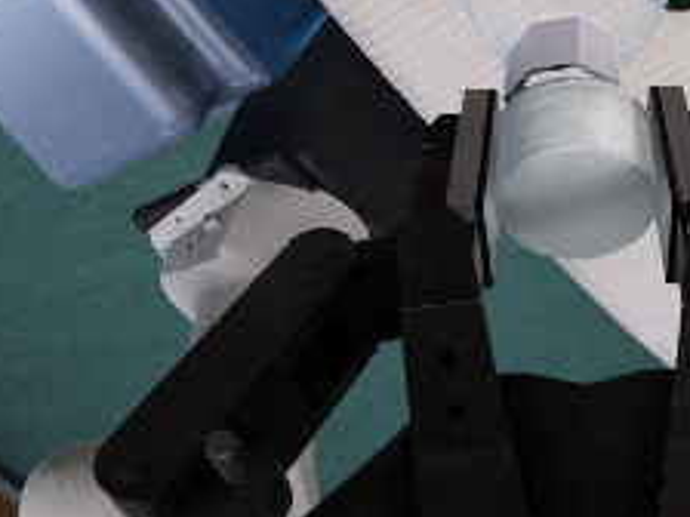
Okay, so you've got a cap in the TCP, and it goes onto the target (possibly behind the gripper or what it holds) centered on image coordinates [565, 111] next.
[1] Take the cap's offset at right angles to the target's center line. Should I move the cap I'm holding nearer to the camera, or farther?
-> I should move it nearer.

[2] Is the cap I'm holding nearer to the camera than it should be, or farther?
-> It's farther than it should be.

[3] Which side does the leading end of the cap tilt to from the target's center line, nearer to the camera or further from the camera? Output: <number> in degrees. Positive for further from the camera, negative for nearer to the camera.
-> 0
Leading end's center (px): (574, 137)
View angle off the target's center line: 39°
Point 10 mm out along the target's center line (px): (565, 141)
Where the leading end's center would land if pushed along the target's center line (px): (574, 118)
